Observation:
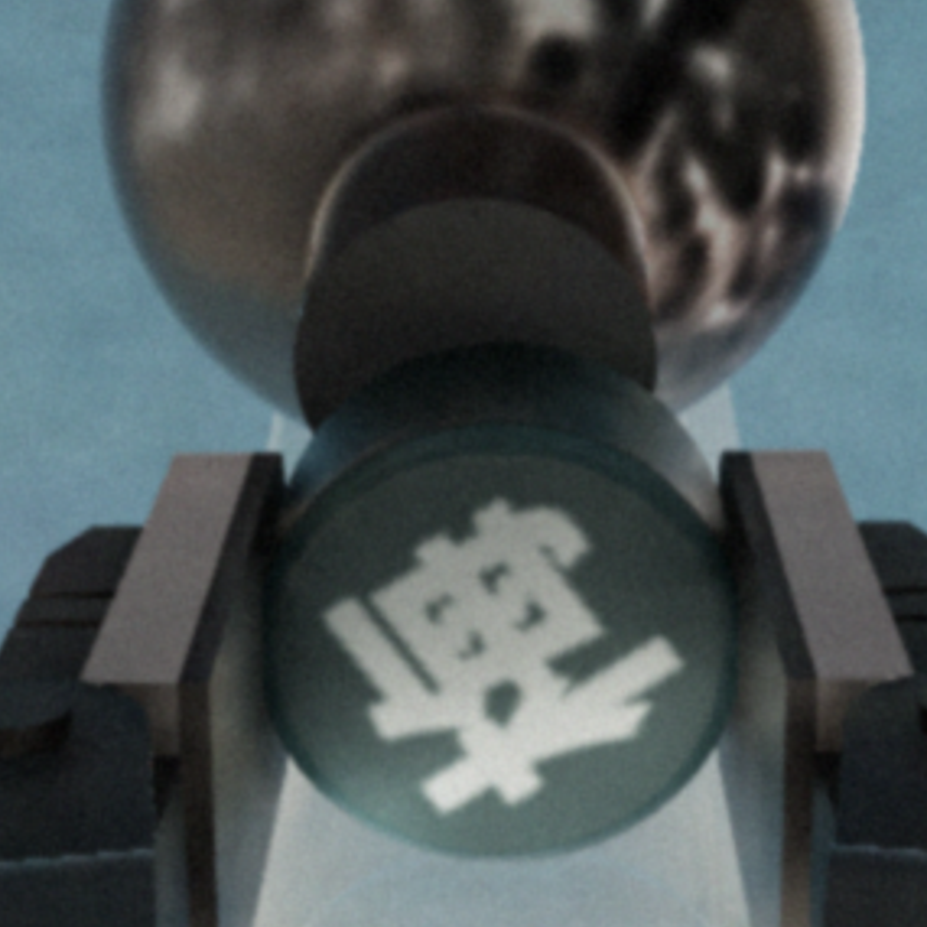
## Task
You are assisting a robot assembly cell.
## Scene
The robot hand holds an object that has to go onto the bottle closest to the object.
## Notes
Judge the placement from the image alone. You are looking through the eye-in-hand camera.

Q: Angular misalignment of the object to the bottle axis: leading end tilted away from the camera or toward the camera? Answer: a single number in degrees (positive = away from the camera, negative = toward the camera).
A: 5
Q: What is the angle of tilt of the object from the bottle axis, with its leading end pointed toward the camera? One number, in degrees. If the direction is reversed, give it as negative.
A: -5
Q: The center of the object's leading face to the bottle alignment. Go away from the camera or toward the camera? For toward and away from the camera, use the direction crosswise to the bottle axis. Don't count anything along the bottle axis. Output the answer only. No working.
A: toward
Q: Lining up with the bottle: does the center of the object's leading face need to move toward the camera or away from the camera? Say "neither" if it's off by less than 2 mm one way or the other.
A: toward
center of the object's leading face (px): [502, 550]
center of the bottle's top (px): [476, 366]
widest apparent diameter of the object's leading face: 450 px
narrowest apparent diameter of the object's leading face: 408 px
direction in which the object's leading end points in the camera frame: [-0.01, -0.29, 0.96]
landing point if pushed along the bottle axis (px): [502, 518]
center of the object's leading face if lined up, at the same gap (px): [475, 396]
